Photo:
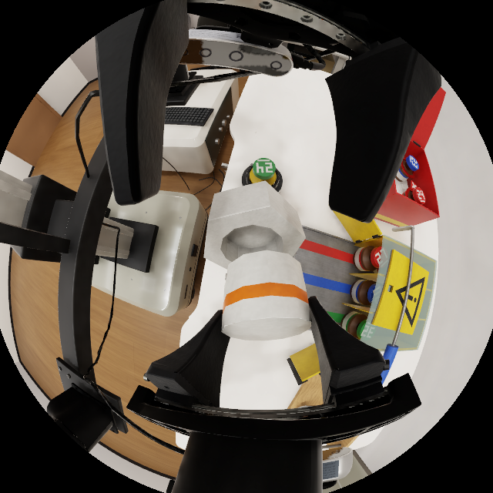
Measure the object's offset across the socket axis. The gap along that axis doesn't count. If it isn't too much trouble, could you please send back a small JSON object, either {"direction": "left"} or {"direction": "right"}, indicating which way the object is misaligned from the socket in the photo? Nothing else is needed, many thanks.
{"direction": "right"}
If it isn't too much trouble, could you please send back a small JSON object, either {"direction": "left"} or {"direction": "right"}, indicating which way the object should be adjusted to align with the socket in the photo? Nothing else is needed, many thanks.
{"direction": "left"}
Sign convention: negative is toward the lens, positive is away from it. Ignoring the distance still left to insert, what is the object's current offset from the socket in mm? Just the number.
-12.6
